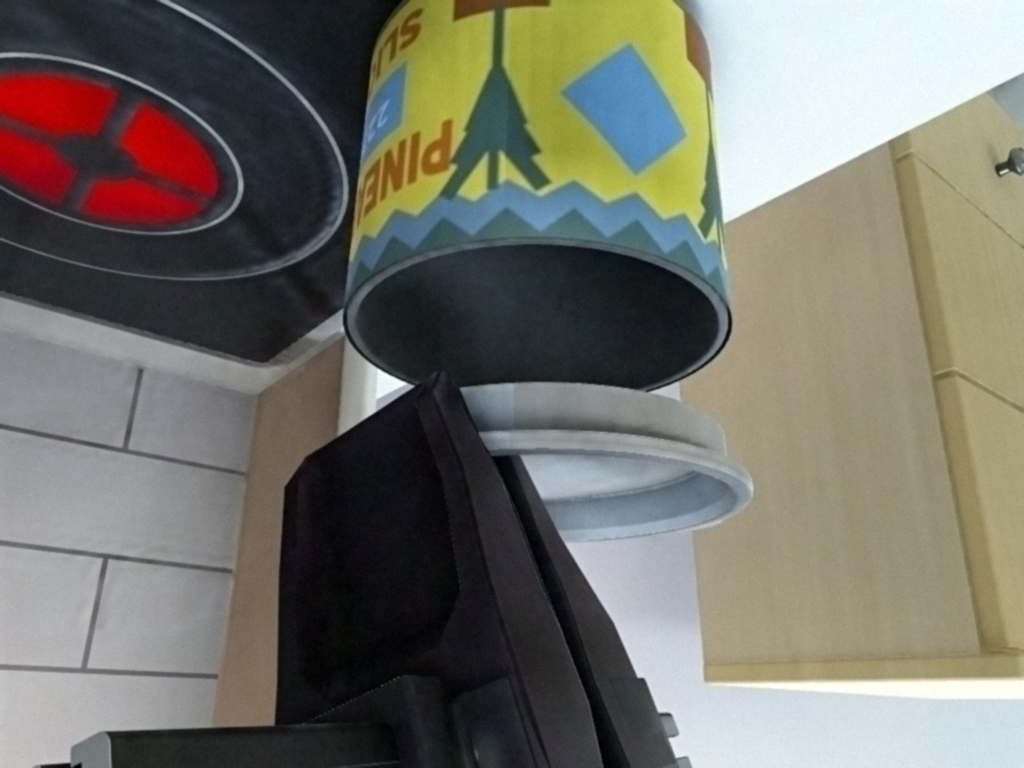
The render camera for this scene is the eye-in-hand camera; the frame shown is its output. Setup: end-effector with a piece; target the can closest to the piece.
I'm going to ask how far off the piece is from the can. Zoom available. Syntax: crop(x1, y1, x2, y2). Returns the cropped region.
crop(270, 60, 860, 650)
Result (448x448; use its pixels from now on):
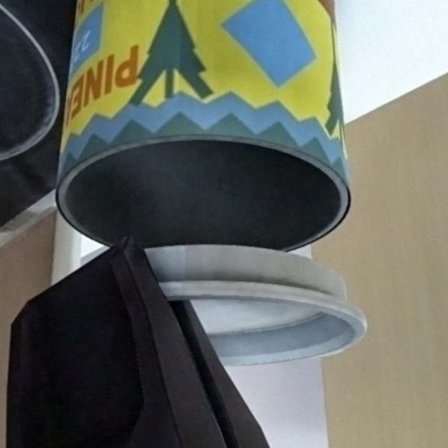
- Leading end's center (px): (204, 293)
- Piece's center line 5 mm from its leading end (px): (204, 316)
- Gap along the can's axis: 17.6 mm
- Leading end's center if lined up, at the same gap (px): (200, 289)
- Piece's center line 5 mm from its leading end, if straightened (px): (204, 316)
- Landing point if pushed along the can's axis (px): (205, 217)
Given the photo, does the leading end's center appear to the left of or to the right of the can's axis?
Right
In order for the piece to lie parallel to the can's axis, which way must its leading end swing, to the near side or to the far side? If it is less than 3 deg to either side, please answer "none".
none
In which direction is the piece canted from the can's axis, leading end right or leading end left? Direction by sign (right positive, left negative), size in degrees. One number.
-1.0
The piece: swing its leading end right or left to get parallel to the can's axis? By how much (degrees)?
1.0 deg right
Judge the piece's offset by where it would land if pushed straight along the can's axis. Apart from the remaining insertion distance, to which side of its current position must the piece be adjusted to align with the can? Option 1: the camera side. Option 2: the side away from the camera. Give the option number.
1
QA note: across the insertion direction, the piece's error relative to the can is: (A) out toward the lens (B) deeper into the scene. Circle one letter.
B
